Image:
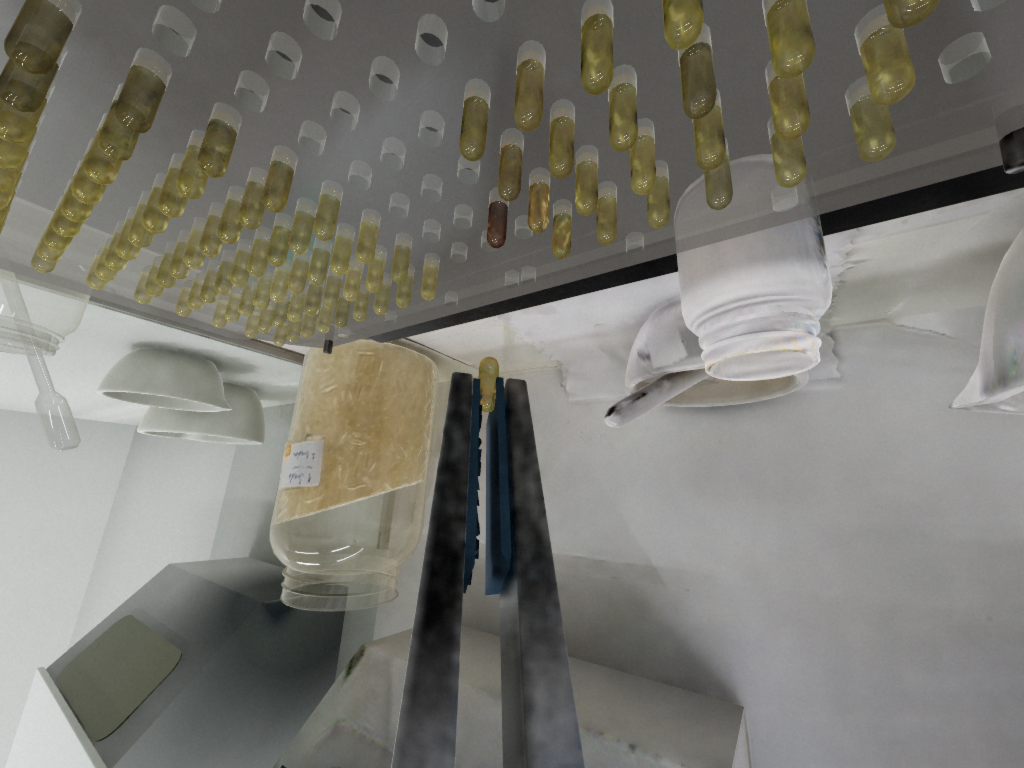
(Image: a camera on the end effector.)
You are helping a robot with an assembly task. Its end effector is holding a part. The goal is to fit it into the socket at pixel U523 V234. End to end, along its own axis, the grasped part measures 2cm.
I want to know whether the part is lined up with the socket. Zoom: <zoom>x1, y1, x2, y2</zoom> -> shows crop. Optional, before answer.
<zoom>270, 90, 640, 460</zoom>
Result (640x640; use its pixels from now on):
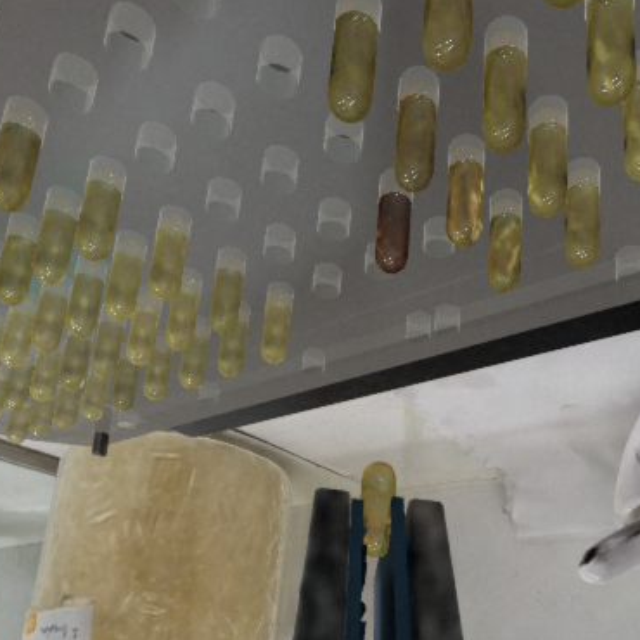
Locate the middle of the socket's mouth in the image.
(438, 249)
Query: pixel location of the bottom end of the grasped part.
(379, 465)
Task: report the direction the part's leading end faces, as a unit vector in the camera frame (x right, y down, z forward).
[-0.01, -0.78, 0.62]
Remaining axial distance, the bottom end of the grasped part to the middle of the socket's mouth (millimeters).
49.4 mm
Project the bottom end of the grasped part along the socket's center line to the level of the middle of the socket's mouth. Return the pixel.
(396, 231)
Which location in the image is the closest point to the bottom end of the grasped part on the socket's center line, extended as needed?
(426, 476)
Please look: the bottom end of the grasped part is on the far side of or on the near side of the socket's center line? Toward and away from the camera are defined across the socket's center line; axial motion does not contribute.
Near side
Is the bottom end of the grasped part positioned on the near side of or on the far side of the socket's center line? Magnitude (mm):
4.7 mm to the near side
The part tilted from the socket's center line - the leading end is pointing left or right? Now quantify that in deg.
2.2 deg left
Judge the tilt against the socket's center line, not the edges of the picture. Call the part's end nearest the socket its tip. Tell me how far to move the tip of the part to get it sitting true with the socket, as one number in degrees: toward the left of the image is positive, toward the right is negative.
-2.2°
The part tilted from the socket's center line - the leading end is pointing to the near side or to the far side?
Far side
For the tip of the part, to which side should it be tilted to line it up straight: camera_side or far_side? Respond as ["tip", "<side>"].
["tip", "camera_side"]
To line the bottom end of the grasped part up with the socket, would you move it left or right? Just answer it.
Right
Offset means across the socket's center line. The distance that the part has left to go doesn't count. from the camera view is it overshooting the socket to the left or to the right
to the left
